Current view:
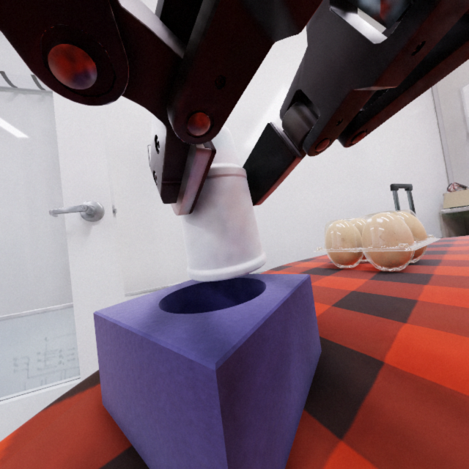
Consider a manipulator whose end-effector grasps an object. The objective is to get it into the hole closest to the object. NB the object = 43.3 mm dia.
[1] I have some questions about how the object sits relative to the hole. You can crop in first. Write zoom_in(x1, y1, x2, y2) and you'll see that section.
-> zoom_in(130, 130, 330, 330)
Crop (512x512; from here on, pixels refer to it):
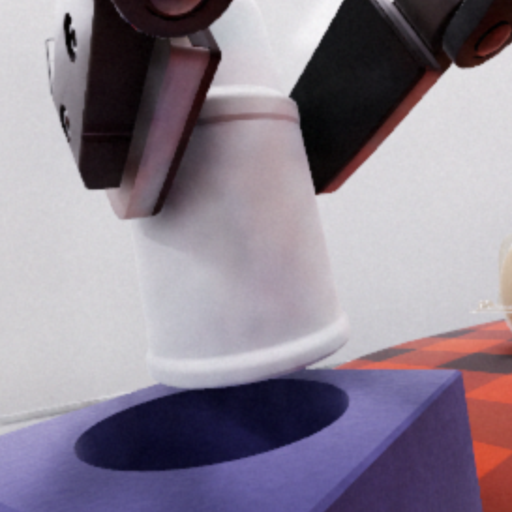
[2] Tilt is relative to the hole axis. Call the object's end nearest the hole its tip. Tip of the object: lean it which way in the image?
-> Left
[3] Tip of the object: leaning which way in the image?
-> Right
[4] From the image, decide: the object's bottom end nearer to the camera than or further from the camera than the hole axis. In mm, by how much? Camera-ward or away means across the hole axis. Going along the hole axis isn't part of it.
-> 17.5 mm further
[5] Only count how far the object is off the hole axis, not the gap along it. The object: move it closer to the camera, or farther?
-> Closer
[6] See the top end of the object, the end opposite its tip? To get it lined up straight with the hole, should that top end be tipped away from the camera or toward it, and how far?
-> Away from the camera, 8 degrees.
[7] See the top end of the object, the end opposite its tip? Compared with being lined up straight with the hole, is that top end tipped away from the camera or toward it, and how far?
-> Toward the camera, 8 degrees.
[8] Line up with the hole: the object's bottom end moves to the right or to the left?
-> Left
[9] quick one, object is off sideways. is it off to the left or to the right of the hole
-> to the right
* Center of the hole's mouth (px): (217, 412)
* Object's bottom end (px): (251, 348)
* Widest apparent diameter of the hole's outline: 280 px
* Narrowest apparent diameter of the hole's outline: 78 px
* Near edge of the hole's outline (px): (214, 464)
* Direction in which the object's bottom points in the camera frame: [0.18, 0.98, 0.10]
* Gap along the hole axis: 7.5 mm
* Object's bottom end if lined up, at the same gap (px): (211, 368)
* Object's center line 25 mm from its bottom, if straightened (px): (235, 233)
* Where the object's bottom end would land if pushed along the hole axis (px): (255, 383)
